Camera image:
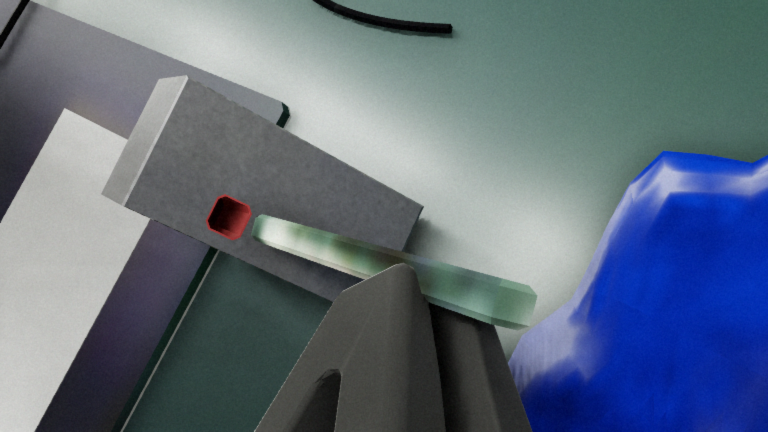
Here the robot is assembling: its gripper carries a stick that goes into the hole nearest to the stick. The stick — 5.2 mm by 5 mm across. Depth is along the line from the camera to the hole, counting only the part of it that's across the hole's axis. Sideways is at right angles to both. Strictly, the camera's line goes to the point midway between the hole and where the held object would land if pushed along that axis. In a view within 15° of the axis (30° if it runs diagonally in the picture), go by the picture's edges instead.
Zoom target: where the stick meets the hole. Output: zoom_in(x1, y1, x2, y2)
zoom_in(190, 140, 360, 310)
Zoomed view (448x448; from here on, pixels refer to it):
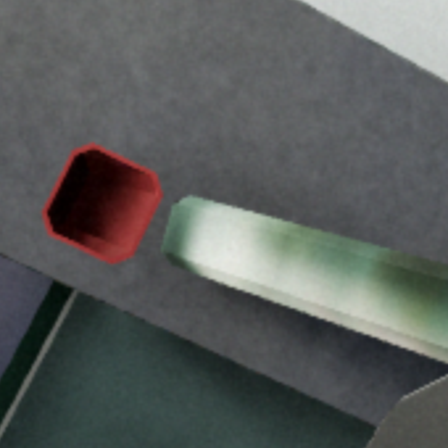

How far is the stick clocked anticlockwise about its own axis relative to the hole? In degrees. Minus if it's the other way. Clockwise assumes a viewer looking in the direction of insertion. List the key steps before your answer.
Across its leading end, its midline runs from (191, 269) to (210, 201)
Matched to the hole, that would run from (185, 267) to (216, 203)
So it's rolled about 11° anticlockwise
So: 11

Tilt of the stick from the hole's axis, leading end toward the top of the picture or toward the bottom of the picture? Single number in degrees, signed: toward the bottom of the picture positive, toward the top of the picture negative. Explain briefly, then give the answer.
Leading end at (201, 235)
30 mm back along its center line: (374, 289)
If it were straight, that would be at (369, 298)
The difference has a component of 10.7 px toward the top of the picture
At about 17.09 px/mm, that's 10.7 / 17.09 = 0.6 mm
Its tail end leans asin(0.6 / 30) = 1° that way, so its leading end points toward the bottom of the picture
So: 1

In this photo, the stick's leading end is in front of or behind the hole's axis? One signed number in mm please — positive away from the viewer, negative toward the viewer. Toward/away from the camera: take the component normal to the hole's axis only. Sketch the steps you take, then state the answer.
Leading end at (201, 235), hole at (102, 203)
Gap along the axis ≈ 7.8 mm
Pushed straight in, it lands at (166, 222)
Its miss has a component of 65.6 px away from the viewer
Scale that way ≈ 13.16 px/mm
Offset = 65.6 / 13.16 = 5.0 mm
So: 5.0
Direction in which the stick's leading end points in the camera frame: [-0.46, -0.09, 0.88]
